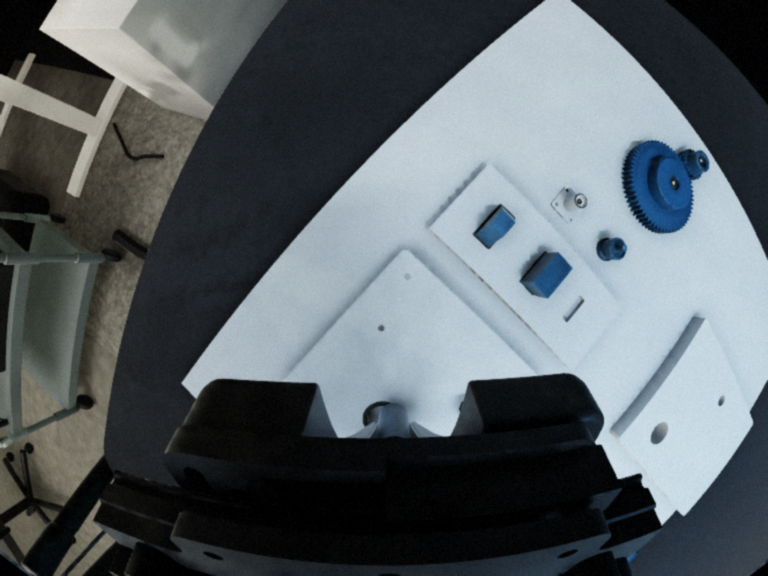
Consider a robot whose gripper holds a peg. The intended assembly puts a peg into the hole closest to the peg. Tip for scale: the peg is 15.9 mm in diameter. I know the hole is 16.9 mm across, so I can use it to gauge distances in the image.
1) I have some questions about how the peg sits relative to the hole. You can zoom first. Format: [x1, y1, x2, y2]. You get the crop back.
[330, 390, 430, 490]
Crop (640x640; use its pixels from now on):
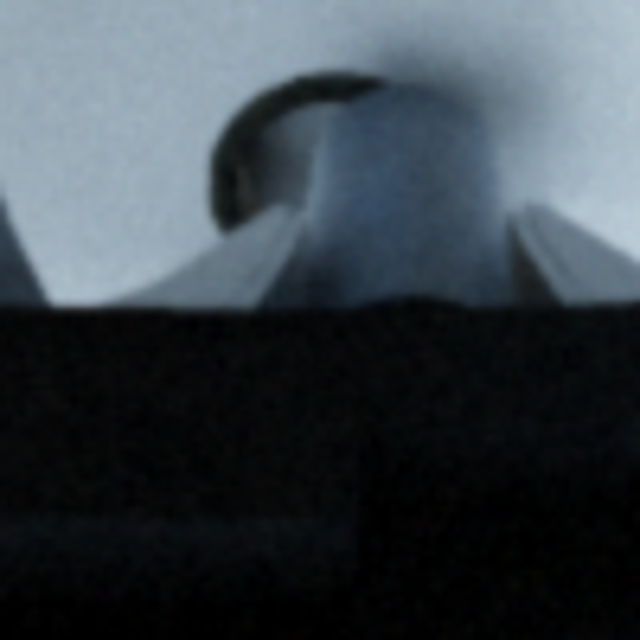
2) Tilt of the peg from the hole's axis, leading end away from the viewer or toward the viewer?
away
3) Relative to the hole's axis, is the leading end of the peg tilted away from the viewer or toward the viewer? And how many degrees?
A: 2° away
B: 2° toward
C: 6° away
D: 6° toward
C
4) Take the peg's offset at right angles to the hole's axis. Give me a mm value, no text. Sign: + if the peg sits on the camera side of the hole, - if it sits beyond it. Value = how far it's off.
4.1
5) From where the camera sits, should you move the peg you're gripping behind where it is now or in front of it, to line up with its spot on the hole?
Behind
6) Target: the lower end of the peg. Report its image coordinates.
(407, 170)
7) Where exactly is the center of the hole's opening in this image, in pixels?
(335, 191)
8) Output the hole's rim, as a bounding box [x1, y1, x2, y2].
[237, 103, 433, 276]
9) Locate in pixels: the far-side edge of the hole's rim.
(332, 277)
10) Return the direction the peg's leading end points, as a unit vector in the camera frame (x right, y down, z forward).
[0.02, 0.04, 1.00]
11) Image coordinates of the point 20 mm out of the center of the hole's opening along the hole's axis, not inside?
(327, 295)
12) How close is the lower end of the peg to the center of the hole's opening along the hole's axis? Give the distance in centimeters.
0.39 cm
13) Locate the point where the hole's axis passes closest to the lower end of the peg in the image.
(333, 210)
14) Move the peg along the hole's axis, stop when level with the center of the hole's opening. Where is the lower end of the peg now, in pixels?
(407, 152)
